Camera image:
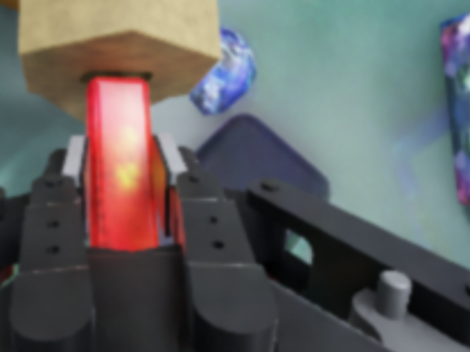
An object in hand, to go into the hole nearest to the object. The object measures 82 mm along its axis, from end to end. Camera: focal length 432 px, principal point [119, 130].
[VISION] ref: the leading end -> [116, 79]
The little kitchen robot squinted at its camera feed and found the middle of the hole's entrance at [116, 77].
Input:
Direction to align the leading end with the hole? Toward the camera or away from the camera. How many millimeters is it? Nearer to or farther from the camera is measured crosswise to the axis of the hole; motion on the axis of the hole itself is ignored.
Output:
Can't tell exactly from this view: probably between 3 mm toward and 9 mm away. A closer look or another angle would help.
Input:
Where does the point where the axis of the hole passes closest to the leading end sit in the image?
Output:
[116, 83]
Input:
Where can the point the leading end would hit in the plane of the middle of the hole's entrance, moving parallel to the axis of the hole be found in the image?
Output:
[116, 73]
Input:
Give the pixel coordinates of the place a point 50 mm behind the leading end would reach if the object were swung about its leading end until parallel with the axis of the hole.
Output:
[120, 205]
